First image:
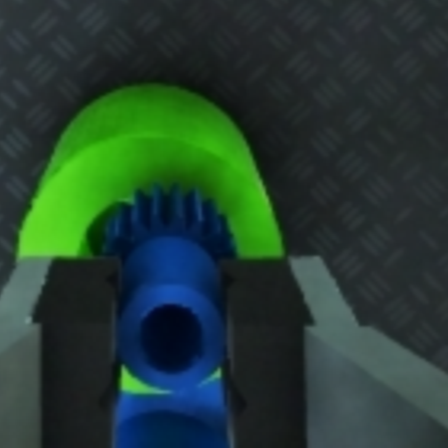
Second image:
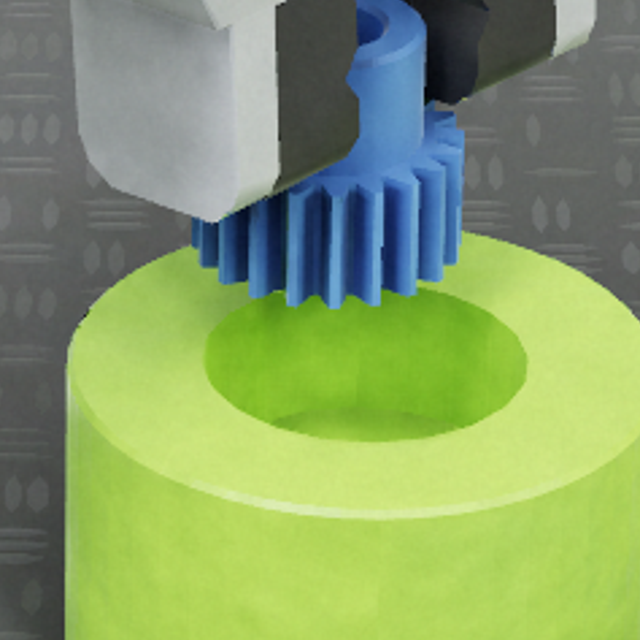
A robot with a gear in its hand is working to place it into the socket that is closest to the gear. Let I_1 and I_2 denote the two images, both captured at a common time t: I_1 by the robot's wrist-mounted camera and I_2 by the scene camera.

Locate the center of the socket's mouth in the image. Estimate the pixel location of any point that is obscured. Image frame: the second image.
(365, 360)

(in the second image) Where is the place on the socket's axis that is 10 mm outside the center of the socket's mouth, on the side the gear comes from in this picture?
(368, 252)

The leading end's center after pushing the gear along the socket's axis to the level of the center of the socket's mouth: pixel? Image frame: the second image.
(324, 312)

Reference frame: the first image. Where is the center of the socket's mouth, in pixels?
(149, 266)

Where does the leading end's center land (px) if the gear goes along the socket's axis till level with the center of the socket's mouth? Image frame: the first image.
(168, 224)

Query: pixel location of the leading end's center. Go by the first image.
(168, 246)

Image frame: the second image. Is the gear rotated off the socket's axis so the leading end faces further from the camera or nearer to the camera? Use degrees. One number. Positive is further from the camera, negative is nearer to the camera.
0

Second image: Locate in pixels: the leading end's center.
(326, 244)

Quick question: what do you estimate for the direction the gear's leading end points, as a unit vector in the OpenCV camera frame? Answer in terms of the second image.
[-0.03, 0.86, 0.50]

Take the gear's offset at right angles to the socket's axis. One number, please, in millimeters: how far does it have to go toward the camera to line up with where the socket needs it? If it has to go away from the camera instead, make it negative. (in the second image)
+7.8 mm

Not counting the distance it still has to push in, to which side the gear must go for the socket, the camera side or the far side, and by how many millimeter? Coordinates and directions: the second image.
To the camera side, 7.8 mm.

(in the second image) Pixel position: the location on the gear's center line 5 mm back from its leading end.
(327, 190)

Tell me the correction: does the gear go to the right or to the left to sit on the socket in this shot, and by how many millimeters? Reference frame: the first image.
To the left, 3.3 millimeters

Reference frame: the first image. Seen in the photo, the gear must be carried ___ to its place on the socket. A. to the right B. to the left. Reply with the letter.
B
